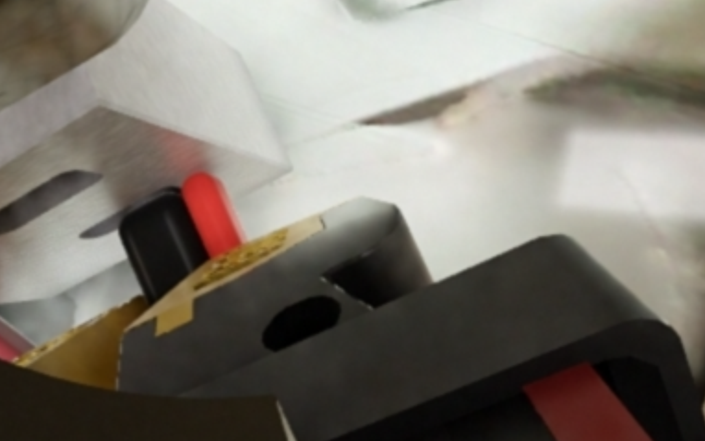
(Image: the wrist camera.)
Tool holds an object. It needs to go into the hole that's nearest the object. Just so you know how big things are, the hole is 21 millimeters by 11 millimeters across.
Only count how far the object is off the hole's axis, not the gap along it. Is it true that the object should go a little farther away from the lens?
Yes
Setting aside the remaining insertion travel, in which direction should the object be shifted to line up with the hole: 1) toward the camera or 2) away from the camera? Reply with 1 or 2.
2
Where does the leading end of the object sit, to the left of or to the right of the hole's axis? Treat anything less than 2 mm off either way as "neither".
Right
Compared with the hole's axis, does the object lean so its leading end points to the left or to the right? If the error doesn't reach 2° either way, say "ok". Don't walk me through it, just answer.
ok
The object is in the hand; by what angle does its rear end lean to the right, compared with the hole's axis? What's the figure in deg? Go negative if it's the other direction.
0
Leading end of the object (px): (164, 194)
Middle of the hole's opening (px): (131, 213)
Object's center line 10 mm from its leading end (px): (187, 246)
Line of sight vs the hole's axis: 76°
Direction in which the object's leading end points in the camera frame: [-0.39, -0.91, 0.16]
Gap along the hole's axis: 0.1 mm
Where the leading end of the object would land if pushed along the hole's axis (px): (164, 193)
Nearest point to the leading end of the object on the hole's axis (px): (131, 214)
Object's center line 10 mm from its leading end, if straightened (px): (187, 246)
